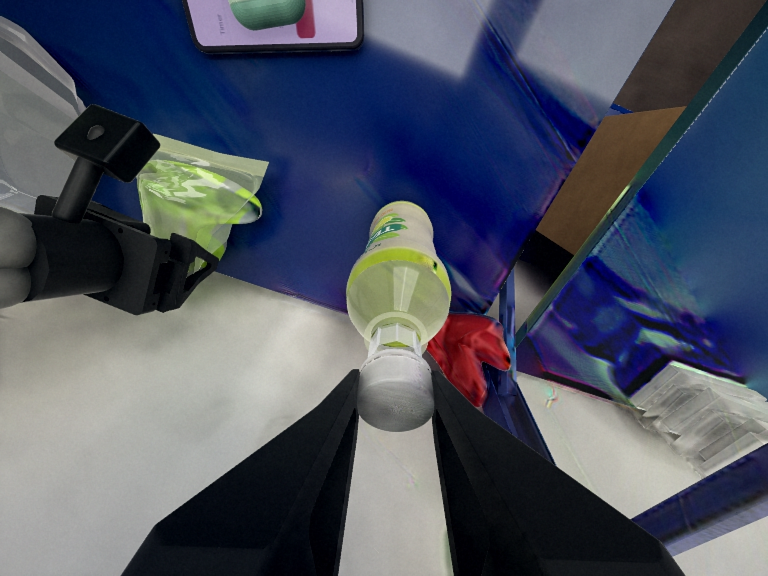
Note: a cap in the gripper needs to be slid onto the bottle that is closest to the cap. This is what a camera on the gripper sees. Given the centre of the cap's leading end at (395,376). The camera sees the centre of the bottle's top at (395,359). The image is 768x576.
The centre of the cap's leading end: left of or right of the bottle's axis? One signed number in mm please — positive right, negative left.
0
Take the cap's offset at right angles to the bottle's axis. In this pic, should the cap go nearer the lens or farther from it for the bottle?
Nearer
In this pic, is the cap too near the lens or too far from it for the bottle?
Too far
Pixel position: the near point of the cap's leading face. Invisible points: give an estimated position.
(396,348)
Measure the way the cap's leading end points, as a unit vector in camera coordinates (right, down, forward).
[0.05, -0.48, 0.88]
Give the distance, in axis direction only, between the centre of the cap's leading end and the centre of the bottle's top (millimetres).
8
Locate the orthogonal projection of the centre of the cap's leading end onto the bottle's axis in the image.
(394,373)
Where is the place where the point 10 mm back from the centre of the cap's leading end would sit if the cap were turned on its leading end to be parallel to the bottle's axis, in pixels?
(395,395)
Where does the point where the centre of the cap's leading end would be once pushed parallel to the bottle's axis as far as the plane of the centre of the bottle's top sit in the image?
(395,363)
